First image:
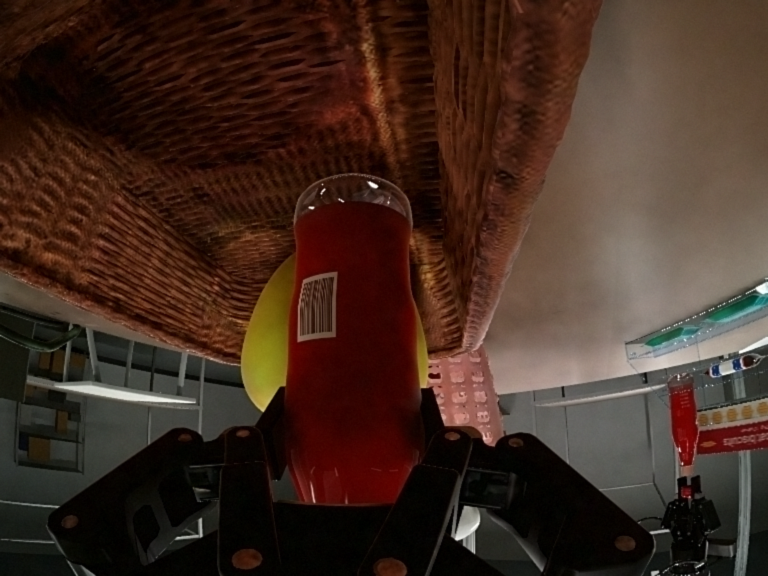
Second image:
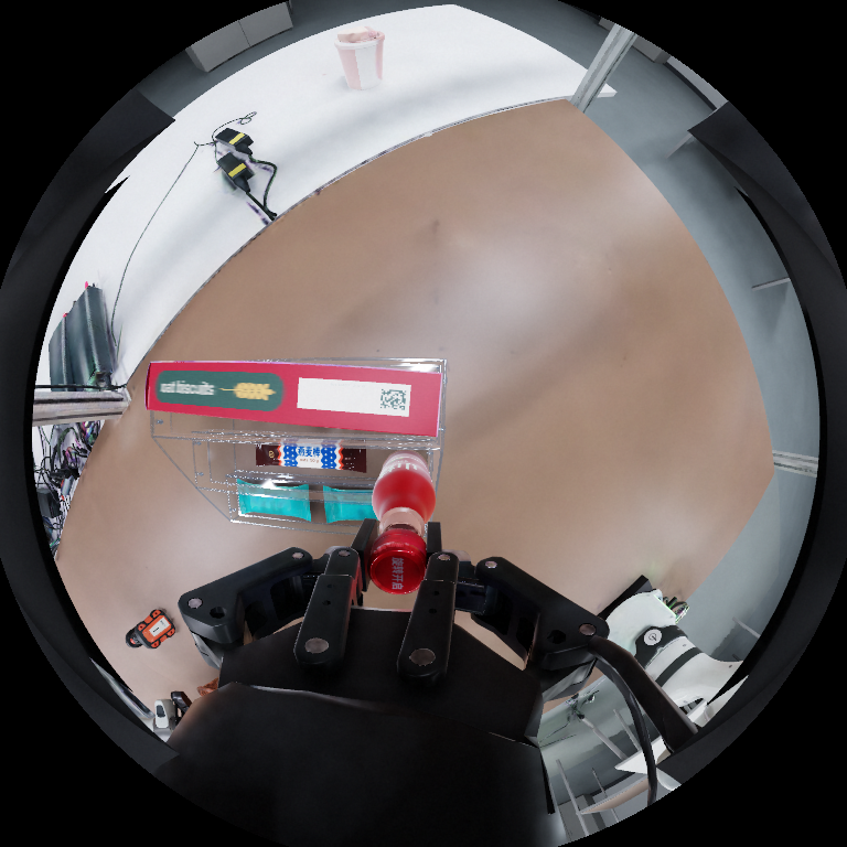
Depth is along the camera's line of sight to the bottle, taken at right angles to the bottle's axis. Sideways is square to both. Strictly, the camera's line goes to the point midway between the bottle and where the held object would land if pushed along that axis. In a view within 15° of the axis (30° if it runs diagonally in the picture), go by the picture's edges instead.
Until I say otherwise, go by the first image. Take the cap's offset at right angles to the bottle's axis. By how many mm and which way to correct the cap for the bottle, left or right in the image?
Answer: 3 mm left

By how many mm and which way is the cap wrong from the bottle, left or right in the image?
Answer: 3 mm right

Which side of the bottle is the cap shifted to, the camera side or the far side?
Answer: The far side, 4 mm.

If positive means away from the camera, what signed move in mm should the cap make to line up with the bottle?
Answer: -4 mm

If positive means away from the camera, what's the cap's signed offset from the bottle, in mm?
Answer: +4 mm

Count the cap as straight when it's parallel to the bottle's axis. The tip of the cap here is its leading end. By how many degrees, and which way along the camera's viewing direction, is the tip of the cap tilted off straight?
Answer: 3° away from the camera
